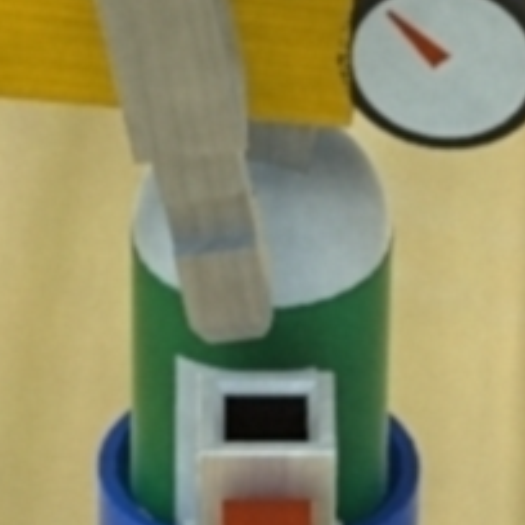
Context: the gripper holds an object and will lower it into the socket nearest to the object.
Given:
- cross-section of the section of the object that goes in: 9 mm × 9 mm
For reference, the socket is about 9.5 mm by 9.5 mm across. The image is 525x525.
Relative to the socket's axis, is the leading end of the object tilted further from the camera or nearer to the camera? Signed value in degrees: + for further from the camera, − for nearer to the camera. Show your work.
If it were straight, the object would be seen about 54° from end-on
It's seen about 46° from end-on
Its back end leans 54 - 46 = 8° nearer to the camera, so its leading end points further from the camera
Answer: 8

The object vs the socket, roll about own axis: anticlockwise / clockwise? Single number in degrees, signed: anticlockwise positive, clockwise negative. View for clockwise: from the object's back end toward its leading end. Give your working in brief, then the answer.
Across its leading end, its midline runs from [203, 325] to [269, 316]
Matched to the socket, that would run from [203, 325] to [269, 316]
So it's rolled about 0°
Answer: 0
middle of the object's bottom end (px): [236, 321]
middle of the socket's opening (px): [266, 411]
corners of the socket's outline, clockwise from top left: [219, 383], [312, 383], [313, 439], [219, 439]
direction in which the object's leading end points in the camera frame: [0.17, 0.64, 0.75]
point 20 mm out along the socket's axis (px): [268, 262]
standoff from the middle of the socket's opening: 11.3 mm
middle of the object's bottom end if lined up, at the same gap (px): [267, 328]
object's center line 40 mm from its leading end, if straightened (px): [239, 12]
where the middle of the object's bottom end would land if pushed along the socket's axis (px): [235, 404]
